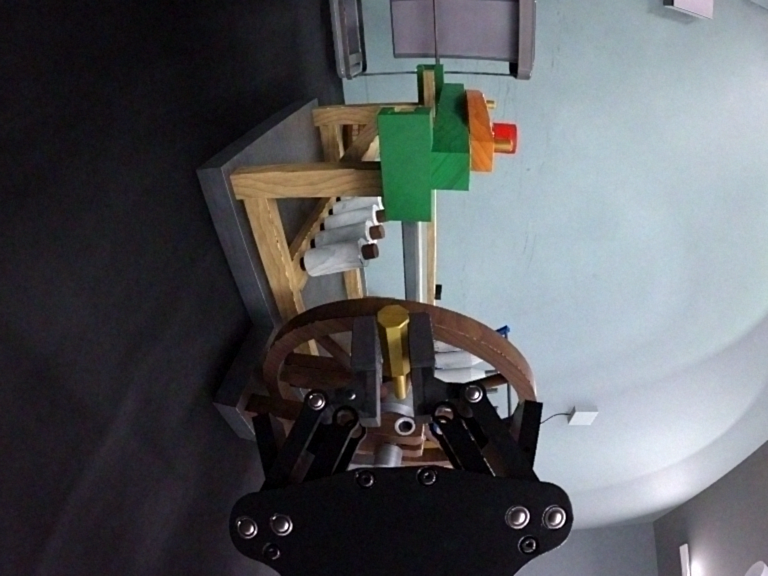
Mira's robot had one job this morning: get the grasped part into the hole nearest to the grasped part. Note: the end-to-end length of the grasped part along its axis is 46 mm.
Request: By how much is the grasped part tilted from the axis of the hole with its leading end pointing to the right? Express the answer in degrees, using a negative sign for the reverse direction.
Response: -0.6

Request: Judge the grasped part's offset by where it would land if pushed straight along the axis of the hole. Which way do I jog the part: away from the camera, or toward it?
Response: toward

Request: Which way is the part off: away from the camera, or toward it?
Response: away

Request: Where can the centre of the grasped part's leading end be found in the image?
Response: [400, 395]

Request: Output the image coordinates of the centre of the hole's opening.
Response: [405, 426]

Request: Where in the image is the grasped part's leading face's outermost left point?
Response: [394, 395]

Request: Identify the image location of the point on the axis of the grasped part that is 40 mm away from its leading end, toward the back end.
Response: [394, 328]

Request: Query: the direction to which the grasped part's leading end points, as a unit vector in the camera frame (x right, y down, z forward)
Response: [0.09, 0.75, 0.65]

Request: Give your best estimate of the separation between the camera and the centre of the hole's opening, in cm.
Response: 17.1 cm

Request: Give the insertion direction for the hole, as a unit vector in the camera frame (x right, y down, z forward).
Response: [0.10, 0.76, 0.64]

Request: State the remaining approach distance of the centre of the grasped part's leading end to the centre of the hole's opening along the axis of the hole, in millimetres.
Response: 22.3 mm

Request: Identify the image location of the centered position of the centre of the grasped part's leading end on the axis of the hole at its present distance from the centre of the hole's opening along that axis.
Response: [401, 400]

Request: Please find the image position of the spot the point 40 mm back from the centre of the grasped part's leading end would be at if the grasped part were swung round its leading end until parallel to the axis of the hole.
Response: [392, 327]

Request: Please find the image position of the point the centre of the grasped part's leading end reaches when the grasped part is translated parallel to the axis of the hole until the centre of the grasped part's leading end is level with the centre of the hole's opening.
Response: [404, 421]
